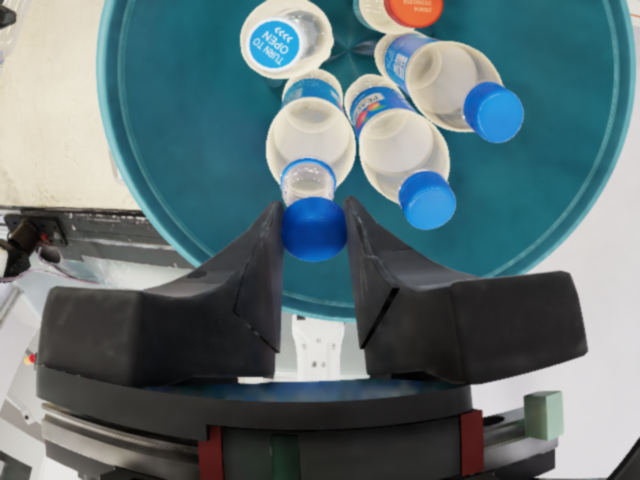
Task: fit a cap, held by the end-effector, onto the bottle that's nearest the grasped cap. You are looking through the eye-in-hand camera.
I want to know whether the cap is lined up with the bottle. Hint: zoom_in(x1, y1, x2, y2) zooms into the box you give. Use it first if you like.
zoom_in(260, 140, 400, 280)
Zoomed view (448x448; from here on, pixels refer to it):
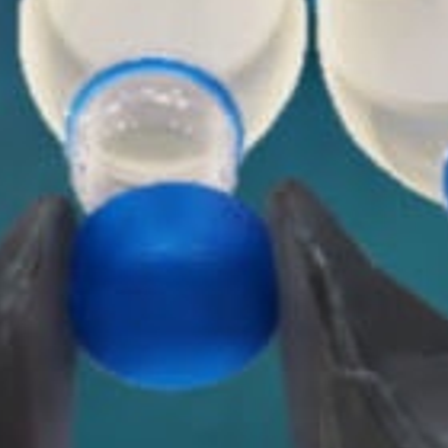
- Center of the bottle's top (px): x=152, y=183
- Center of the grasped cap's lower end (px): x=172, y=263
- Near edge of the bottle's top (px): x=153, y=115
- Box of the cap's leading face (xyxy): [69, 180, 275, 335]
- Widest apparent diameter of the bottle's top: 154 px
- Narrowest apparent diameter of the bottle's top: 129 px
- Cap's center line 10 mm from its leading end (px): x=174, y=310
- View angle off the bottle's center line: 33°
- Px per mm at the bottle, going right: 6.2
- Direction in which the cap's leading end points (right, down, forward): [-0.04, -0.70, 0.71]
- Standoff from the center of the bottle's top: 18 mm
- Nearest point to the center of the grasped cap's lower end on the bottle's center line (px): x=149, y=249
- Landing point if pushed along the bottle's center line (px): x=173, y=196

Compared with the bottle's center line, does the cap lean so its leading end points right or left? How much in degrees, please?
Left, 2°

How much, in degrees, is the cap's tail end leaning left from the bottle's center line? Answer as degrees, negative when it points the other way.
-2

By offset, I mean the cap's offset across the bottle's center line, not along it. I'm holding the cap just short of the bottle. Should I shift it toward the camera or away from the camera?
I should shift it toward the camera.

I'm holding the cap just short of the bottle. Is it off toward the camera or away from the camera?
It's off away from the camera.

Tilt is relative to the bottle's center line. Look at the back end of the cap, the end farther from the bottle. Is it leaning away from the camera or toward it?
Away

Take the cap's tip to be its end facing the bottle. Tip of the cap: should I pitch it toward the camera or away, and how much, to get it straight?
Away, 4°
